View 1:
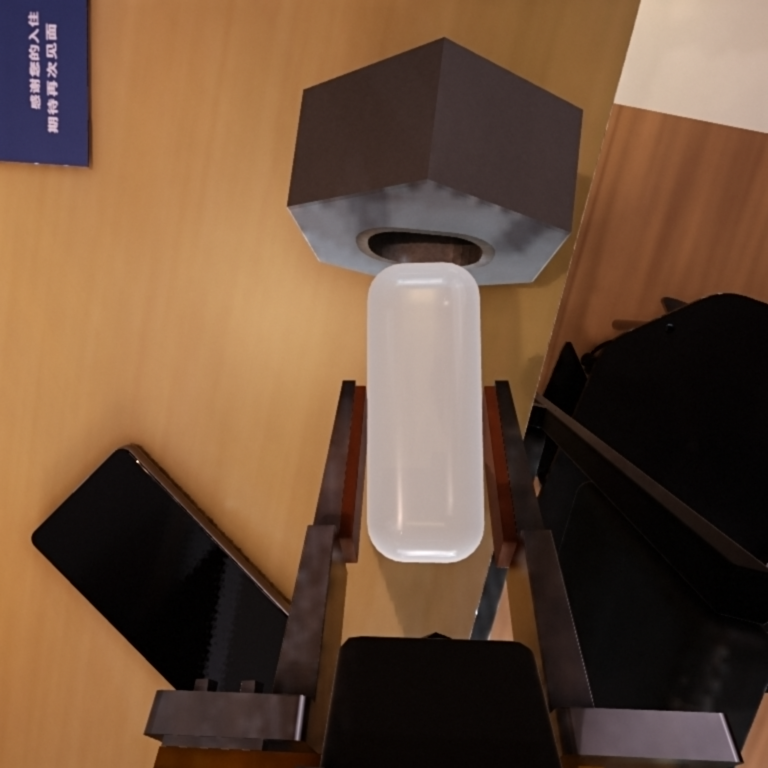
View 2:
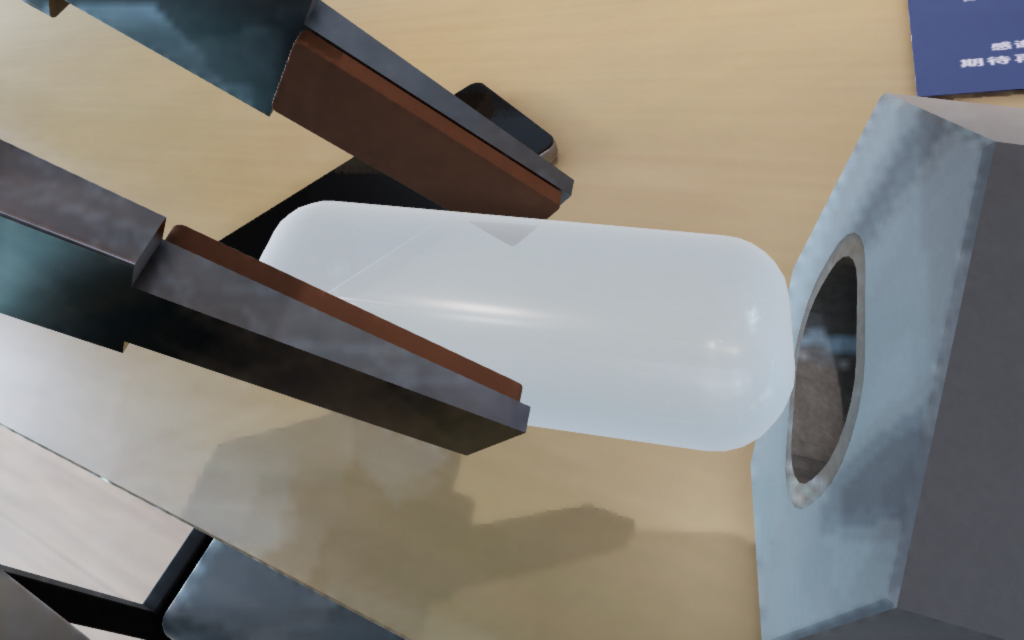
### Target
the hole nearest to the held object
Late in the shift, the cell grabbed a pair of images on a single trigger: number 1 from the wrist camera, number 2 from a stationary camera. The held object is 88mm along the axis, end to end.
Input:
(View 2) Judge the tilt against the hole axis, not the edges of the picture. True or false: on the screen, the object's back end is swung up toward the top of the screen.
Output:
False

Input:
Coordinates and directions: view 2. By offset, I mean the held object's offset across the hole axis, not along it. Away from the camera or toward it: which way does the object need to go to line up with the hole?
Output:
away

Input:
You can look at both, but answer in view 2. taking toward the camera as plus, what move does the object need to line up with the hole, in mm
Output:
-3 mm

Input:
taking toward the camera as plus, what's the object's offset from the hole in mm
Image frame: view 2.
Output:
+3 mm

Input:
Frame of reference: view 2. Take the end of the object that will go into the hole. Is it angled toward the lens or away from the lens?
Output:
Away from the lens

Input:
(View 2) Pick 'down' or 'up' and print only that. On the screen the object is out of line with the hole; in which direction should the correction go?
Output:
down

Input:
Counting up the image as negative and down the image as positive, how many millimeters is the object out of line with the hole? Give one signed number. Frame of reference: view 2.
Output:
-2 mm
